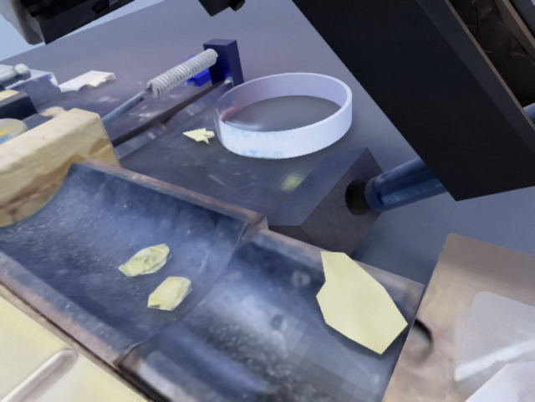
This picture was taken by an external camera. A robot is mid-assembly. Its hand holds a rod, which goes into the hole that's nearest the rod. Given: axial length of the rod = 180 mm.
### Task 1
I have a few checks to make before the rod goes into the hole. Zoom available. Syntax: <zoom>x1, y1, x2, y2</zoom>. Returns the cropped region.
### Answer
<zoom>300, 130, 460, 290</zoom>
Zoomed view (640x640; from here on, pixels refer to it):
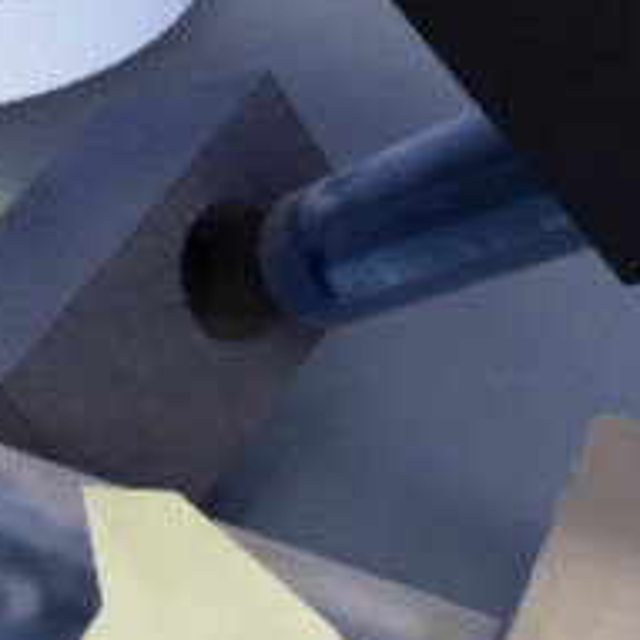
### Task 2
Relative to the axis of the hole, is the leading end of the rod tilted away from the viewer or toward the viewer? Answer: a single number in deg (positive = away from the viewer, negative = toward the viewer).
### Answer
11
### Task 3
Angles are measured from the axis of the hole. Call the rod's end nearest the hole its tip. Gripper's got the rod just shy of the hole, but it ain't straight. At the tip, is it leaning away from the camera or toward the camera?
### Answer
Away
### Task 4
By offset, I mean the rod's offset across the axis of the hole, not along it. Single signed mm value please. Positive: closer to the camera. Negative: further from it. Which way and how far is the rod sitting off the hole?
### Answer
-7.0
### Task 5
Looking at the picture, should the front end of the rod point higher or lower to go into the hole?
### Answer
higher
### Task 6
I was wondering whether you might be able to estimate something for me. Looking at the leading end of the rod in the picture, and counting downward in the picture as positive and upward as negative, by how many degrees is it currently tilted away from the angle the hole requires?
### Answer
+10°
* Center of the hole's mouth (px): (236, 272)
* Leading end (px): (319, 260)
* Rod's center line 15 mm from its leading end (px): (417, 222)
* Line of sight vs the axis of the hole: 44°
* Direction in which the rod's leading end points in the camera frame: [-0.32, 0.21, 0.92]
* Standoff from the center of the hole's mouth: 4.3 mm
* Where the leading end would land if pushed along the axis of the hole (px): (286, 262)
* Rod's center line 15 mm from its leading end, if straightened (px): (445, 249)
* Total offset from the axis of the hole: 7.0 mm
